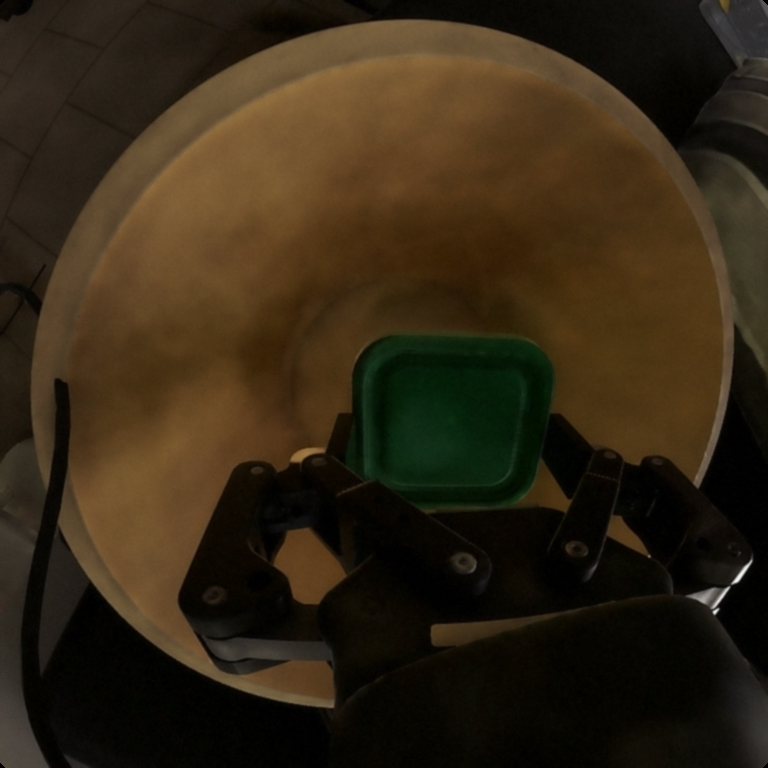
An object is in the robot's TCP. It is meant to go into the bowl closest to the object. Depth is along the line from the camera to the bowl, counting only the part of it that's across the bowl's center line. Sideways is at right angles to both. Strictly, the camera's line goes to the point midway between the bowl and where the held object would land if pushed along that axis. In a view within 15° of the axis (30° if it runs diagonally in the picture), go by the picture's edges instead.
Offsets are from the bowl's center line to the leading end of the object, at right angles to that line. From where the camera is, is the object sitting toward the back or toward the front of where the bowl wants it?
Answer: front
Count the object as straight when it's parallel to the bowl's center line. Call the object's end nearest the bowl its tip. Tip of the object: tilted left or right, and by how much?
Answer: Right by 12°
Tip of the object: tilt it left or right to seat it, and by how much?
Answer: Left by 12°
